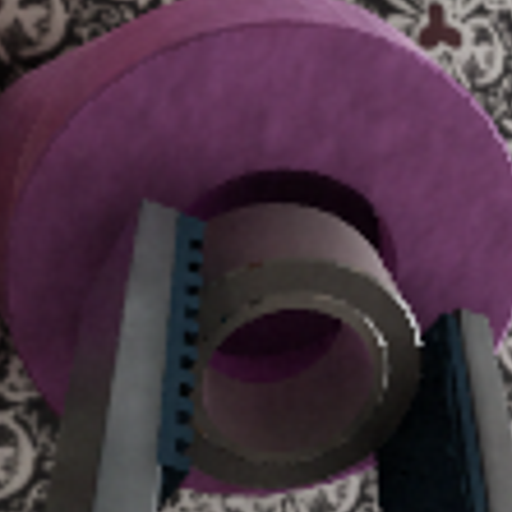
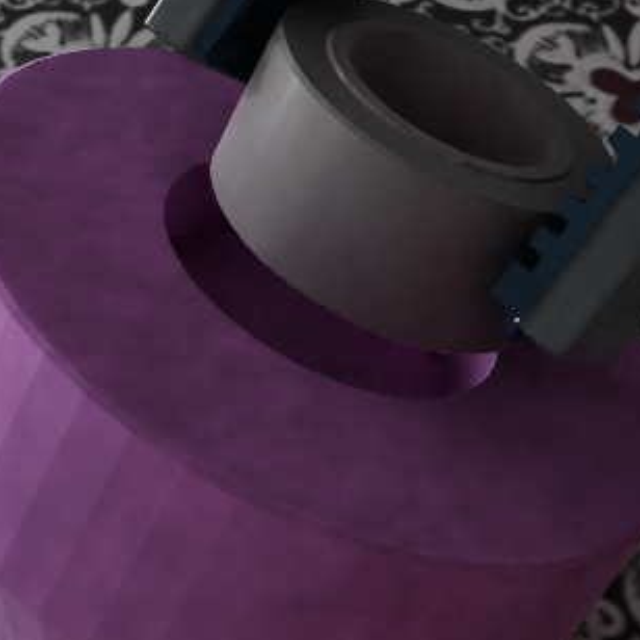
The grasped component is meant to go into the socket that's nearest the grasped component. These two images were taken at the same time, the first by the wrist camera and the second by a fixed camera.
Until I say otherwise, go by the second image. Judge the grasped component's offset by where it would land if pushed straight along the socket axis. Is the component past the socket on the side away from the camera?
Yes
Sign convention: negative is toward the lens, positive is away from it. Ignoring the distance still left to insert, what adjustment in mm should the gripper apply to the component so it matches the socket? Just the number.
-3
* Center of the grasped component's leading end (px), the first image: (267, 318)
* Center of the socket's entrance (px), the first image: (276, 286)
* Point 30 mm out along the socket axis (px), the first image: (313, 388)
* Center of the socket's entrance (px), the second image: (334, 270)
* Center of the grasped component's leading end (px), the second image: (375, 235)
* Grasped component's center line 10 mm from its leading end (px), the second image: (416, 162)
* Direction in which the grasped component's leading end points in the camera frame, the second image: [-0.41, 0.78, 0.47]
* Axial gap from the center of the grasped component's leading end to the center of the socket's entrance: 5 mm
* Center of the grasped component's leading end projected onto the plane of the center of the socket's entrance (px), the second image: (357, 267)
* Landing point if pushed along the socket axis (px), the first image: (262, 304)
